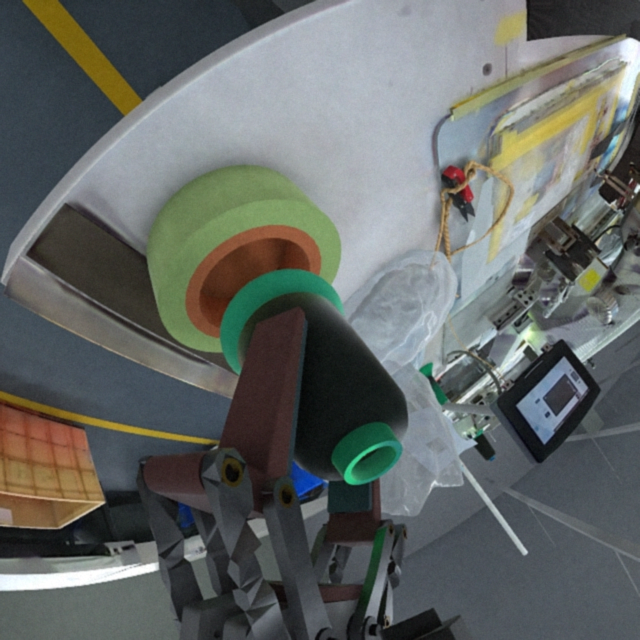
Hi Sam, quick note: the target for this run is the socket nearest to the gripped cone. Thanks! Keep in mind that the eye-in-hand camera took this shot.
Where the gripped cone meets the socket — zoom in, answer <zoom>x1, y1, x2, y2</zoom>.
<zoom>70, 120, 430, 480</zoom>
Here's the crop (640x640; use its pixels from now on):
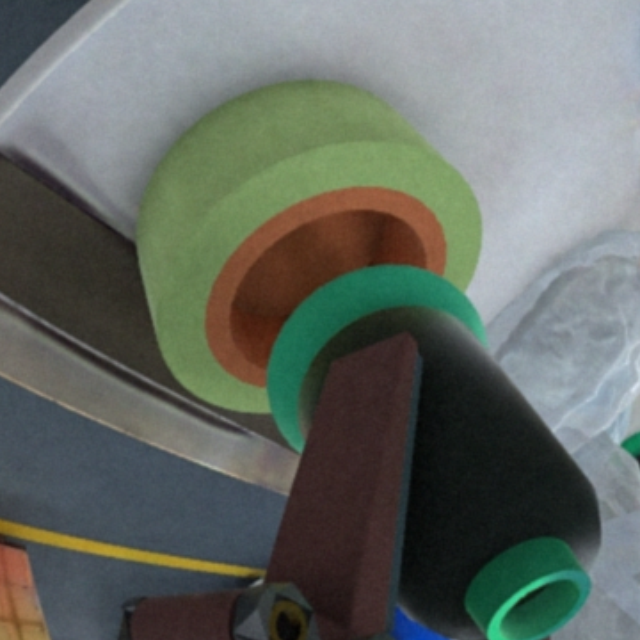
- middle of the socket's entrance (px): [332, 300]
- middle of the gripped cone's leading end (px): [380, 374]
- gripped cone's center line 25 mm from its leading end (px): [407, 420]
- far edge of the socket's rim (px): [363, 353]
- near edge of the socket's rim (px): [291, 229]
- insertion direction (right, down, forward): [-0.49, -0.71, 0.50]
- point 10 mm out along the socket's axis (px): [344, 320]
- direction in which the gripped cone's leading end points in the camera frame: [-0.38, -0.46, 0.80]
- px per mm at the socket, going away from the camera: 2.0
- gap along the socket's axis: 31.7 mm
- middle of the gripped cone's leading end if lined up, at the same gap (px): [373, 370]
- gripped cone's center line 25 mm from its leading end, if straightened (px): [419, 439]
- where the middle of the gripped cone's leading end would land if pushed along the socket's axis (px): [339, 305]
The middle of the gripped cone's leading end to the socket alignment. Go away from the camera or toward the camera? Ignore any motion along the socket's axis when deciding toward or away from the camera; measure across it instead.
toward
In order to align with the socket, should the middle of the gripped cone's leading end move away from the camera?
no
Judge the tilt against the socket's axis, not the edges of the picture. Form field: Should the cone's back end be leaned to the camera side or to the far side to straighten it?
The back end should be leaned 24° to the far side.
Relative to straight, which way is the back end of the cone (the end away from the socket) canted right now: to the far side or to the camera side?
Camera side
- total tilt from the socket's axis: 24 degrees
